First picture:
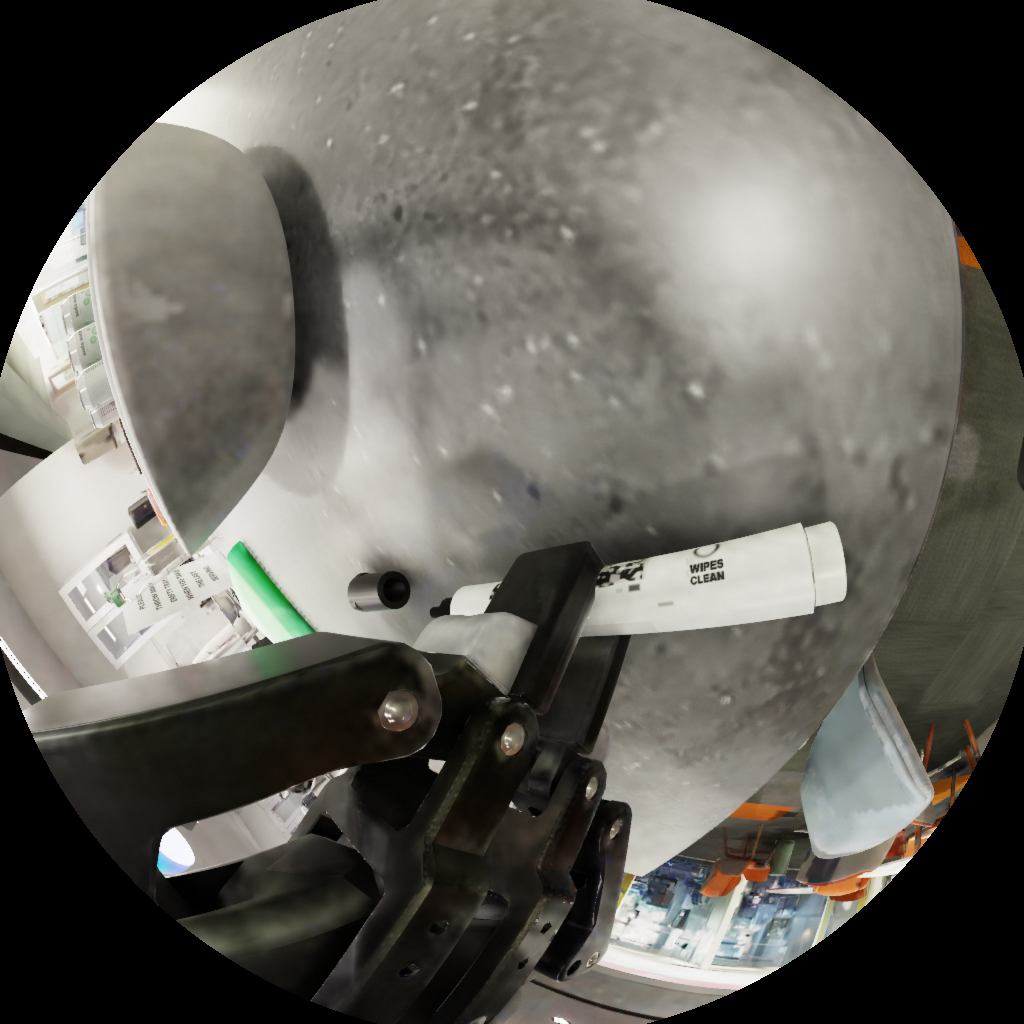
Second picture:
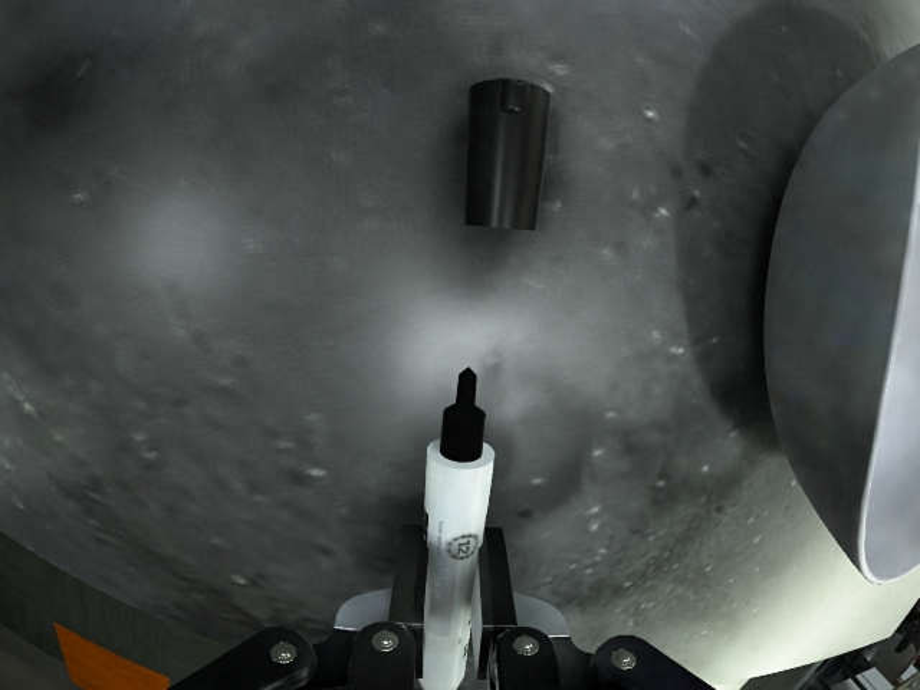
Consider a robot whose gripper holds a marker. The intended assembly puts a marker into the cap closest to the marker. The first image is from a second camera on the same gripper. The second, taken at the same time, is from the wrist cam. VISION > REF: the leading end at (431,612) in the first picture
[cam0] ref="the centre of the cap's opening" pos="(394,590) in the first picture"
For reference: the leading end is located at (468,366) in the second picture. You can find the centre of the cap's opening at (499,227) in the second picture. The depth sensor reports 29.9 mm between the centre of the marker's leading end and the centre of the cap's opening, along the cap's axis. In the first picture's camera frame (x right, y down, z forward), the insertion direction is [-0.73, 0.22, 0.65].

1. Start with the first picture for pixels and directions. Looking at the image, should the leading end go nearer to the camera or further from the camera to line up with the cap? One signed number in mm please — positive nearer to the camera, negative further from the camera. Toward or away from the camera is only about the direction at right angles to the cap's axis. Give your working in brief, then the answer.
The first picture: leading end at (431,612), cap at (394,590)
The second picture: leading end at (468,366), cap at (499,227)
Let g be the gap along the axis, d the offset away from the first picture's camera, and s the offset downward in the first picture
s ≈ 9.5 mm
In the first picture it looks 11.7 mm out along the axis: 0.48 g + 0.88 d - 0.06 s = 11.7
In the second picture it looks 29.9 mm out along the axis: 1.0 g = 29.9
Solving: g = 29.9 mm, d = -2.4 mm
=> -2.4

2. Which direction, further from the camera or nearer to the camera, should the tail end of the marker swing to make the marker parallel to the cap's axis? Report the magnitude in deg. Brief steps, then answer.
If it were straight, the marker would be seen about 34° from end-on
It's seen about 35° from end-on
Its tail end leans 35 - 34 = 1° further from the camera, so its leading end points nearer to the camera
=> 1 deg nearer

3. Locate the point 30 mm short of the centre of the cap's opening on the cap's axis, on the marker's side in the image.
(434,585)

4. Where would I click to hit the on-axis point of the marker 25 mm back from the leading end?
(479,610)

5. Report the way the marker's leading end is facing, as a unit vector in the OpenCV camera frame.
[-0.73, 0.22, 0.64]

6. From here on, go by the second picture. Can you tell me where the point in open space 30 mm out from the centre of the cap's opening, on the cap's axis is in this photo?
(488,357)

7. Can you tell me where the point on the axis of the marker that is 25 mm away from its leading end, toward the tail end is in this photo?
(459,466)

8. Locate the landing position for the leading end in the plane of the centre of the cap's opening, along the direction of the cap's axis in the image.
(479,226)

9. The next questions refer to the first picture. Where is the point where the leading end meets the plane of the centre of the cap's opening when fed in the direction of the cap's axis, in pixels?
(390,613)
